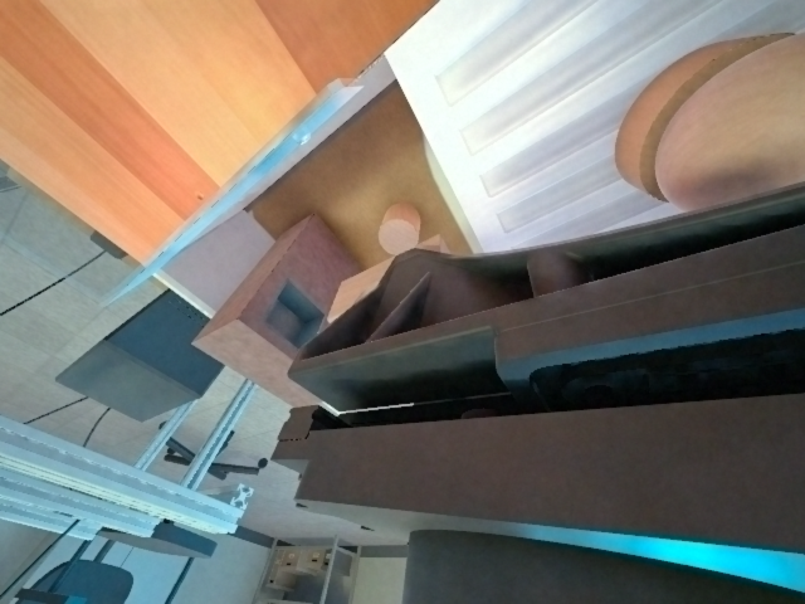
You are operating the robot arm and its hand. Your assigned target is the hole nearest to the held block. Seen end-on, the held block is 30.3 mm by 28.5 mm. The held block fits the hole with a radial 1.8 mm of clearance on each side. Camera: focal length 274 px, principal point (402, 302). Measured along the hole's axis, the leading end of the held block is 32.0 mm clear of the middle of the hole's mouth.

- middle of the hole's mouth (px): (297, 317)
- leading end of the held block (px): (351, 317)
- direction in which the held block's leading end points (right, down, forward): [-0.85, 0.35, 0.38]
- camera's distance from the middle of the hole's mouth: 17.1 cm
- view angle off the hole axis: 47°
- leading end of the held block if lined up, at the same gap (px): (339, 297)
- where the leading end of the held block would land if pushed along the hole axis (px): (309, 334)
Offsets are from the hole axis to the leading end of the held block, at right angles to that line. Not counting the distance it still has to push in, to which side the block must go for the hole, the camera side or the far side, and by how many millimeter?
To the camera side, 2.1 mm.
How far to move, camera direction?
2.1 mm toward the camera.
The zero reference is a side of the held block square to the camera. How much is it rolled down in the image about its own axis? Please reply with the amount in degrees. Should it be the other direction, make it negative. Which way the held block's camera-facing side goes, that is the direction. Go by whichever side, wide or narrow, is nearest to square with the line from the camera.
34
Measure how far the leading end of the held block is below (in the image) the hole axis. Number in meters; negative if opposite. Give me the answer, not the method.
0.0120
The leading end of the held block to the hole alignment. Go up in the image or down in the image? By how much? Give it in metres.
0.0120 m up
